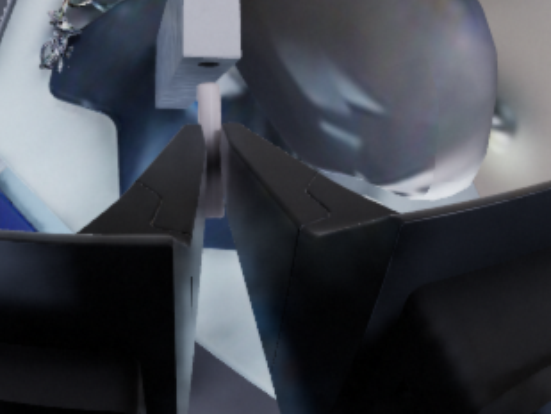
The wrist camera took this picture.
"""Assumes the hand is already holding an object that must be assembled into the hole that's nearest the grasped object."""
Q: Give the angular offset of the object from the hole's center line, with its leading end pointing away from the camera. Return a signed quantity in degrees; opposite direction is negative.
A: 5
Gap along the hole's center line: 6.3 mm
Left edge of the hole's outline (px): (197, 64)
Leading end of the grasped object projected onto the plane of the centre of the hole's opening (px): (208, 60)
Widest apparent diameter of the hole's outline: 24 px
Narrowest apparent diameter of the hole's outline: 5 px
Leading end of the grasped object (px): (208, 84)
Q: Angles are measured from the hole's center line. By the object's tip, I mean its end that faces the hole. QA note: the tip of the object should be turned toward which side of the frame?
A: Right
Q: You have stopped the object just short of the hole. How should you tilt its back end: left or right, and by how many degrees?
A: Left, 2°
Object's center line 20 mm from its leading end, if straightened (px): (208, 165)
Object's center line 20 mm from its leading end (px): (210, 165)
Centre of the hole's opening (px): (209, 64)
